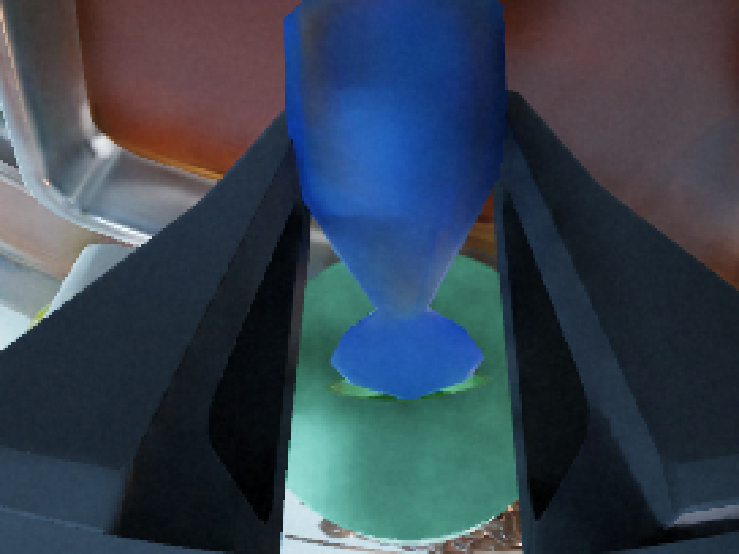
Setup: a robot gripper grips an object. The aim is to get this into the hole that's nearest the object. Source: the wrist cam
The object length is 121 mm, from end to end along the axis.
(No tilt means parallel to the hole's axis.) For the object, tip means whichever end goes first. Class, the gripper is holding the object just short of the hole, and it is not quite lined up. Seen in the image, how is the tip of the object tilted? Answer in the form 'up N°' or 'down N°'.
down 9°
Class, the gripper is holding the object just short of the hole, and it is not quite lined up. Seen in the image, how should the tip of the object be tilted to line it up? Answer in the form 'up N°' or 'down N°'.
up 9°
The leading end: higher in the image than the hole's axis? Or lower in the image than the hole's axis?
Lower
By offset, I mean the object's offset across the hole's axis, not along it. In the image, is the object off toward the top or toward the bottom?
Bottom
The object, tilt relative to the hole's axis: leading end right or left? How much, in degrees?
0°
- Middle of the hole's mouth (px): x=408, y=385
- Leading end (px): x=409, y=393
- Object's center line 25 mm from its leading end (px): x=407, y=350
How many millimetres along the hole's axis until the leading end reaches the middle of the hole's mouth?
Can't tell exactly when looking along the axis: probably 0 to 15 mm. A look from the side would help.
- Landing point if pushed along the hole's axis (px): x=409, y=399
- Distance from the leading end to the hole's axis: 4 mm
